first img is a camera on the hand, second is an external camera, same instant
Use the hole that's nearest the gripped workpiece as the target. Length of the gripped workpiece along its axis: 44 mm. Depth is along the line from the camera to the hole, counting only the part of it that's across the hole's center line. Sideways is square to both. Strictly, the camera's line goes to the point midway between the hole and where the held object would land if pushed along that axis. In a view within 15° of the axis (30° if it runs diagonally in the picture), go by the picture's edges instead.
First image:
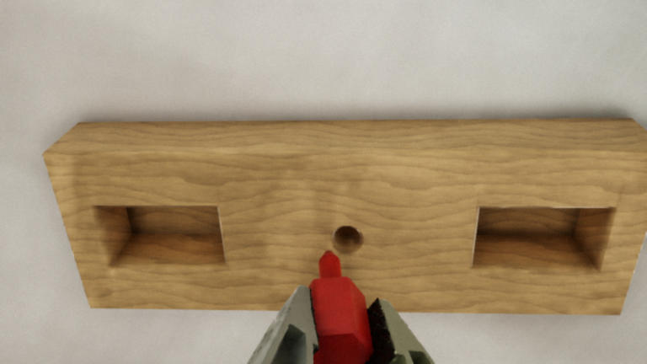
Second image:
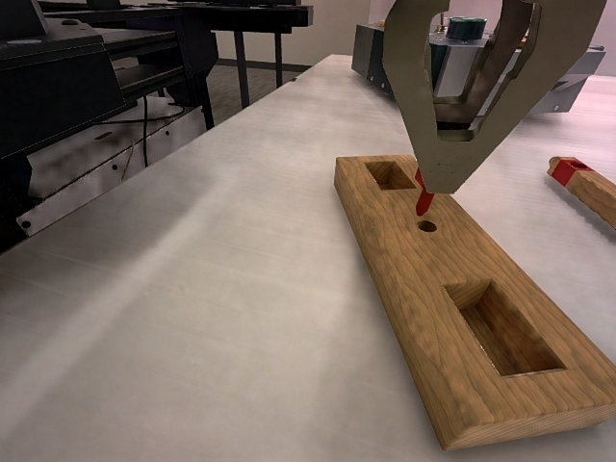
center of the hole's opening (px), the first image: (347, 239)
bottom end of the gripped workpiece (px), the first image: (328, 253)
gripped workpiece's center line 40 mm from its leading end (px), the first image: (336, 344)
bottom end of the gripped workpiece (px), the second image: (419, 214)
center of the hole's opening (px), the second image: (426, 226)
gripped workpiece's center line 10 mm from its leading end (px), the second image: (424, 201)
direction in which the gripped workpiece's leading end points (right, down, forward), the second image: [-0.04, 0.72, 0.69]
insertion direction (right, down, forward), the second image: [-0.03, 0.78, 0.63]
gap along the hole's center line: 3.9 mm
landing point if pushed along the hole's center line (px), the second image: (417, 220)
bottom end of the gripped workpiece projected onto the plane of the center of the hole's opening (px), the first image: (329, 246)
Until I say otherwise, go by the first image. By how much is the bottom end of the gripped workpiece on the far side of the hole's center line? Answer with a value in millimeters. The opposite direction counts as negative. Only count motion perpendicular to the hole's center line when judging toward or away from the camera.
3.2
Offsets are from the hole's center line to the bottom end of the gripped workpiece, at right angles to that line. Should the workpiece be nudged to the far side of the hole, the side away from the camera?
No
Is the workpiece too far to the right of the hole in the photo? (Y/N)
N
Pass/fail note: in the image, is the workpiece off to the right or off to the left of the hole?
Off to the left
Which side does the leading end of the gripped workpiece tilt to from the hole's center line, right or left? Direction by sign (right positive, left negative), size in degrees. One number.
-5
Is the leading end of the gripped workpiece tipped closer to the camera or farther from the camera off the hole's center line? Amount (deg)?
farther, 1 deg
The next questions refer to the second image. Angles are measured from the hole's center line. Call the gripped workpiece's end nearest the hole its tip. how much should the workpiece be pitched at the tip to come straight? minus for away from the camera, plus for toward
+4°
